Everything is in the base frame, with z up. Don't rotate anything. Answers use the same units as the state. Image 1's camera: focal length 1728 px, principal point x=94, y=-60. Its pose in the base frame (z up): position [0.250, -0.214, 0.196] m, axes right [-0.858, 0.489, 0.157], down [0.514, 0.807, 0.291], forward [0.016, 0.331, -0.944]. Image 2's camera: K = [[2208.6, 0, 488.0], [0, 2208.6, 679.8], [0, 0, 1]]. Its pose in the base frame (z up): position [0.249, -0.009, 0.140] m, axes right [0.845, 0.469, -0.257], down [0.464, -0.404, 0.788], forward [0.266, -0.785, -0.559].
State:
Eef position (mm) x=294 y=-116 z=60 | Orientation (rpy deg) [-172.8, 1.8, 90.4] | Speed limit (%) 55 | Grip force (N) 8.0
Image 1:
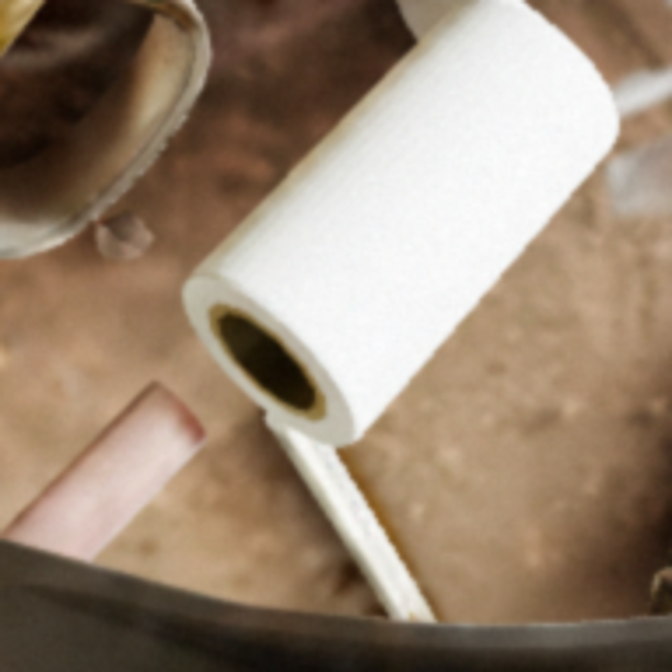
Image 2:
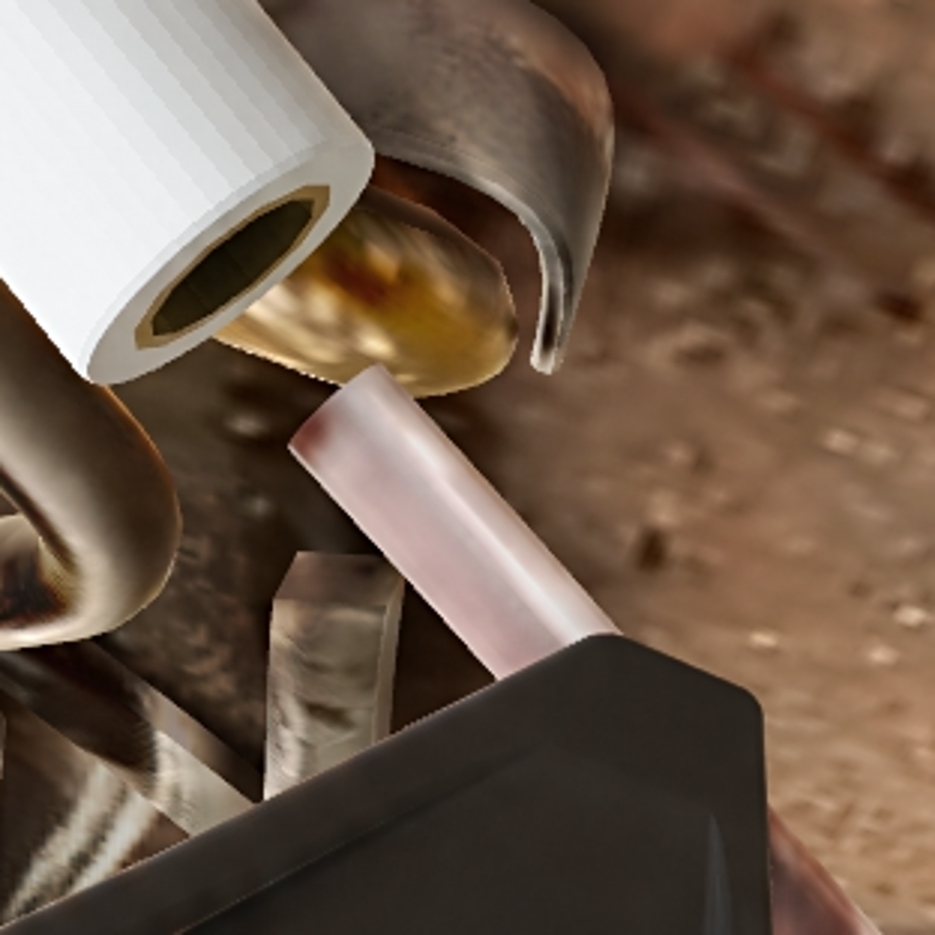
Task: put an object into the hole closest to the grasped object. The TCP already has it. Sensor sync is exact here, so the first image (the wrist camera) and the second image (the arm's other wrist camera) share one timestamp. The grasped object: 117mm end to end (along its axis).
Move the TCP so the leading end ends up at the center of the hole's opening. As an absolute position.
x=284 y=-113 z=57
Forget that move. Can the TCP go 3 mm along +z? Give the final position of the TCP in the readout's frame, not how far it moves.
x=294 y=-116 z=63
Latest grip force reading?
8.0 N
